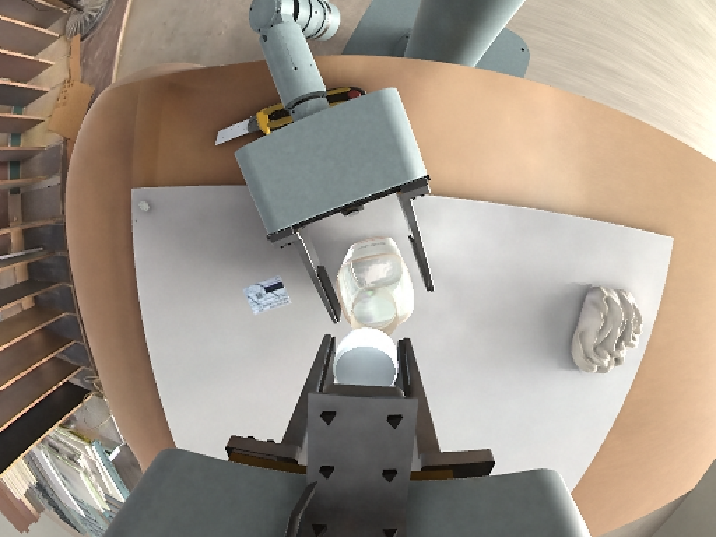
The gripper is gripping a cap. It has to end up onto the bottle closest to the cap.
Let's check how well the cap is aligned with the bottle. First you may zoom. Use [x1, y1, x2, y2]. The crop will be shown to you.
[280, 260, 430, 410]
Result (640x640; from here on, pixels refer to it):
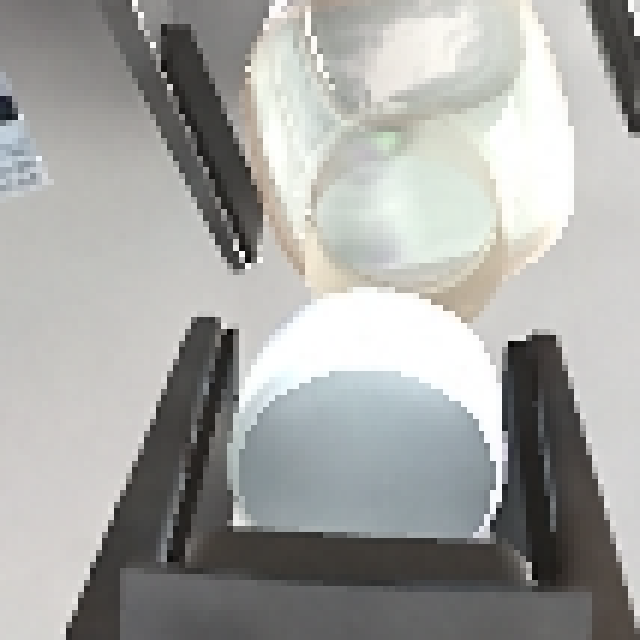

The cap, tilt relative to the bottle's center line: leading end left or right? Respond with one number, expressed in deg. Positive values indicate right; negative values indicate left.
0

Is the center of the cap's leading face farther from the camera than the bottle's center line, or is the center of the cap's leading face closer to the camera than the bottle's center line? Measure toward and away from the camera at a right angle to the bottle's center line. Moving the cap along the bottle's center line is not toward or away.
Farther

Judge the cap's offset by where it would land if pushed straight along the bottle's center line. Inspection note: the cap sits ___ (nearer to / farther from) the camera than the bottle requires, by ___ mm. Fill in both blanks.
Farther from, 13.0 mm

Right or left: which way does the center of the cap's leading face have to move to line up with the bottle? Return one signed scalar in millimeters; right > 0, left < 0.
+4.4

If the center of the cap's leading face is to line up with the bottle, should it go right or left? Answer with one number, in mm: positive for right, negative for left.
+4.4

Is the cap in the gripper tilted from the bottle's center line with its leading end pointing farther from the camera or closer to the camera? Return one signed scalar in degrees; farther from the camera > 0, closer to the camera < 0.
-1
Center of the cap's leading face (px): [371, 404]
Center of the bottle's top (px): [405, 253]
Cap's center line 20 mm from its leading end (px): [366, 478]
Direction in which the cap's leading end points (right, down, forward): [0.06, -0.25, 0.97]
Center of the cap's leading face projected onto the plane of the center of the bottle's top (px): [375, 325]
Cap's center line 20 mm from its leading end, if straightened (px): [367, 476]
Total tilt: 1°
